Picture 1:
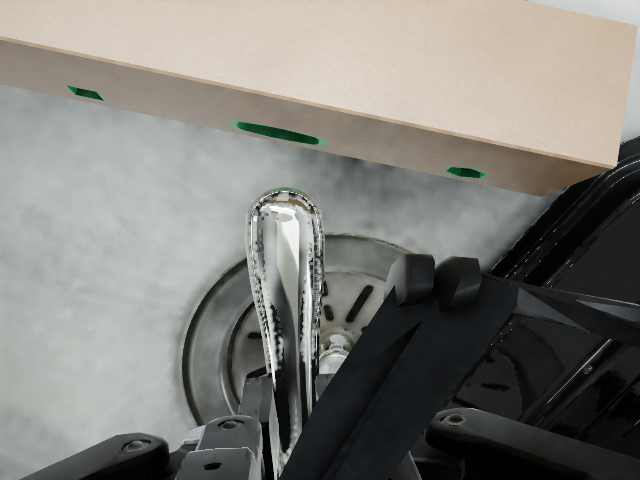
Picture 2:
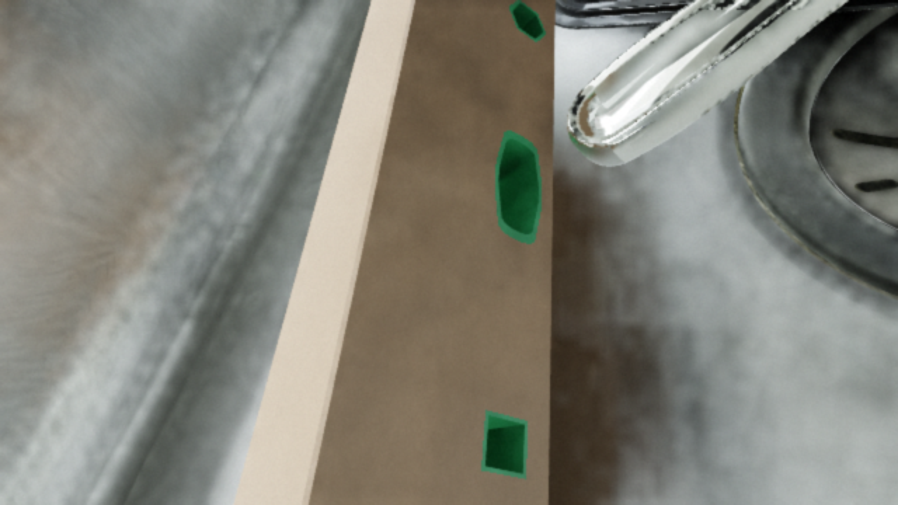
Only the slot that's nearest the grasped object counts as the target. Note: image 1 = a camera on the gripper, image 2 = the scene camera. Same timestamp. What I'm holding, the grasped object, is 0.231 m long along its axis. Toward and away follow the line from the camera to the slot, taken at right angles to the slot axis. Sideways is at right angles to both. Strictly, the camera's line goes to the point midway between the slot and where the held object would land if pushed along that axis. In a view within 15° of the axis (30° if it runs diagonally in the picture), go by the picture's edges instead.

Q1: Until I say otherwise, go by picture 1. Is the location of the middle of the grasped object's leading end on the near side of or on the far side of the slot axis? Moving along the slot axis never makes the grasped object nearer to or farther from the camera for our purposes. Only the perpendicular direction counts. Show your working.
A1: Picture 1: leading end at [282, 186], slot at [278, 133]
Picture 2: leading end at [575, 144], slot at [519, 184]
Let g be the gap along the axis, d the offset away from picture 1's camera, and s the offset to the right in picture 1
s ≈ 3.9 mm
In picture 1 it looks 13.2 mm out along the axis: 0.97 g + 0.24 d = 13.2
In picture 2 it looks -0.5 mm across the axis (down is positive): 0.78 d - 0.62 s = -0.5
Solving: g = 13.0 mm, d = 2.5 mm
Final answer: Far side
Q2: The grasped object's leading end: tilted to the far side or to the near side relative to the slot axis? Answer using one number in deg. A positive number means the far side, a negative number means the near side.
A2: -9
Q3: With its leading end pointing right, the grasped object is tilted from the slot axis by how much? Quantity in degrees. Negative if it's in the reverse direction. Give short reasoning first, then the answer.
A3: Leading end at [282, 186]
50 mm back along its center line: [292, 374]
If it were straight, that would be at [243, 377]
The difference has a component of 49.6 px right
At about 3.84 px/mm, that's 49.6 / 3.84 = 12.9 mm
Its tail end leans asin(12.9 / 50) = 15° that way, so its leading end points left
Final answer: -15
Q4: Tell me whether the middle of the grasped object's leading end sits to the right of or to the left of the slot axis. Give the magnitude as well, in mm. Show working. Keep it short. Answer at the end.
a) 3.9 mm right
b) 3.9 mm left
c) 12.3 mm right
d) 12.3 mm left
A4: Leading end at [282, 186], slot at [278, 133]
Gap along the axis ≈ 13.0 mm
Pushed straight in, it lands at [292, 138]
Its miss has a component of 14.8 px right
Scale that way ≈ 3.84 px/mm
Offset = 14.8 / 3.84 = 3.9 mm
Final answer: a
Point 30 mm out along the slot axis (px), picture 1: [254, 246]
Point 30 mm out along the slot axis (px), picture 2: [644, 102]
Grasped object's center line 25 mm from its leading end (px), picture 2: [701, 52]
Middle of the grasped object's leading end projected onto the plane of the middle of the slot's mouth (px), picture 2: [529, 175]
